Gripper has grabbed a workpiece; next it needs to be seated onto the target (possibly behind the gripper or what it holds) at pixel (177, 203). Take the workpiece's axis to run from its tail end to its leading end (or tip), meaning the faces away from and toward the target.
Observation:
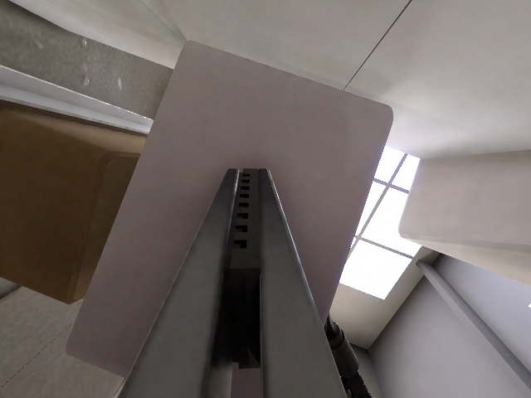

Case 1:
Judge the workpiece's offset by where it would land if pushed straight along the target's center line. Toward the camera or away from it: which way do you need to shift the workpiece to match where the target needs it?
Away
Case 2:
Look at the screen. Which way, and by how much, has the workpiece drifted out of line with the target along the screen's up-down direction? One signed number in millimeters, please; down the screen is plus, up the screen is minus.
-10.5 mm
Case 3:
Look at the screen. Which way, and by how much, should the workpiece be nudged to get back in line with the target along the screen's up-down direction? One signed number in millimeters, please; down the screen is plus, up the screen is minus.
+10.5 mm
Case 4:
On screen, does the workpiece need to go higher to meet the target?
No
